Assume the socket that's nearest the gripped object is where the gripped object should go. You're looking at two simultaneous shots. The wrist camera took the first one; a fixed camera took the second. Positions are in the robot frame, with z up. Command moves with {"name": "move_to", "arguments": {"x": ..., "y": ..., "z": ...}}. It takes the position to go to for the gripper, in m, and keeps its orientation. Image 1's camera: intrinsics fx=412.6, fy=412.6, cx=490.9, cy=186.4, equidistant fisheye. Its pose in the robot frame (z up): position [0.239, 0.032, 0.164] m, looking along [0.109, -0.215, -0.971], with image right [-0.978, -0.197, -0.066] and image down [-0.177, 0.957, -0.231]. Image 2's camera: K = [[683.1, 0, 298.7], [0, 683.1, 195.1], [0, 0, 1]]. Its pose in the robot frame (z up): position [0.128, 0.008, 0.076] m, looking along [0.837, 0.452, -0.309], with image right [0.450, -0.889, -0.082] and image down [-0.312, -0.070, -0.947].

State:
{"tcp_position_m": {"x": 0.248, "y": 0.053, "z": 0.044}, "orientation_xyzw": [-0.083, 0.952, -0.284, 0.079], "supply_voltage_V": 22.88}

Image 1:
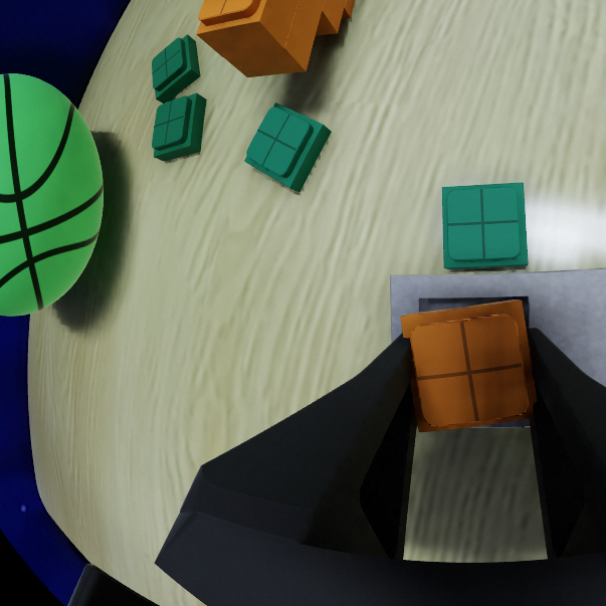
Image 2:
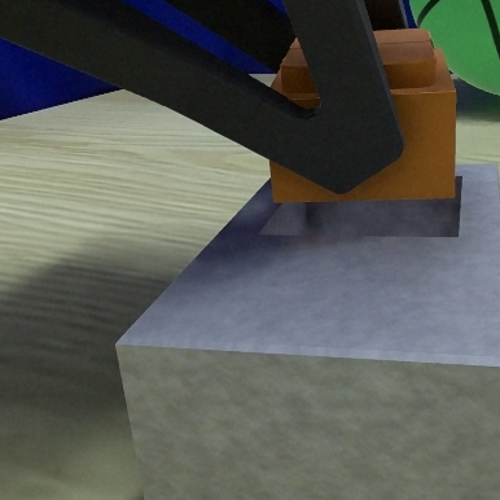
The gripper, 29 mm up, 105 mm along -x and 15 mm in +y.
{"name": "move_to", "arguments": {"x": 0.143, "y": 0.068, "z": 0.073}}
